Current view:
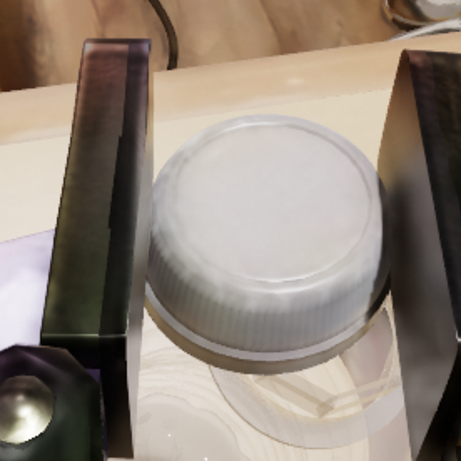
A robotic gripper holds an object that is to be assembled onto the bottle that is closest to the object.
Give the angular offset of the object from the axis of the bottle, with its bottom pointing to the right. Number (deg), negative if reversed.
8
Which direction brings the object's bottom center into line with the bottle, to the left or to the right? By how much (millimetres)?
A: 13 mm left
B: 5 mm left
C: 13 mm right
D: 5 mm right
C
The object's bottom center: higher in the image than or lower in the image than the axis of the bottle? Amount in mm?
0 mm
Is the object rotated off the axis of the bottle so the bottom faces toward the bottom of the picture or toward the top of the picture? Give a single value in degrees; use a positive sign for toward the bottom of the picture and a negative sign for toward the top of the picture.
14
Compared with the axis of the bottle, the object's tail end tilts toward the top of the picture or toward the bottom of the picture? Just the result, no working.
Up
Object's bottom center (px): (264, 257)
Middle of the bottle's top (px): (334, 307)
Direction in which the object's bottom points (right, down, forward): [-0.05, 0.72, 0.69]
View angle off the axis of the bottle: 24°
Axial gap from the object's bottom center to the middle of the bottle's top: 15 mm
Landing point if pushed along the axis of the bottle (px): (238, 298)
